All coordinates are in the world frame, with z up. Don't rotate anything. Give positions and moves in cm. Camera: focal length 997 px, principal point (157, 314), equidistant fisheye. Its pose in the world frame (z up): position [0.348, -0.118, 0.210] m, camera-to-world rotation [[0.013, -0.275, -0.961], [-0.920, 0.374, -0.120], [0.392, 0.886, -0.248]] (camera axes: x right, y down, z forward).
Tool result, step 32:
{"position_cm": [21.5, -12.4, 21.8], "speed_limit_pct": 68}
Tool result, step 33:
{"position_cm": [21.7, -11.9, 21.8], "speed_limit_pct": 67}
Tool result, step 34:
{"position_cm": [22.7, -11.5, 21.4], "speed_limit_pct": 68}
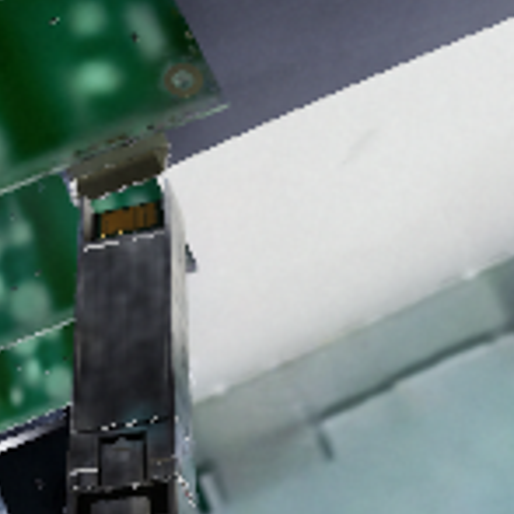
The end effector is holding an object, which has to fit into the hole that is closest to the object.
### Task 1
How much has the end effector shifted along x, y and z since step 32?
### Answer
[1.2, 0.9, -0.4]
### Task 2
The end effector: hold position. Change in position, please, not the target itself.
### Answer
[0.0, 0.0, 0.0]
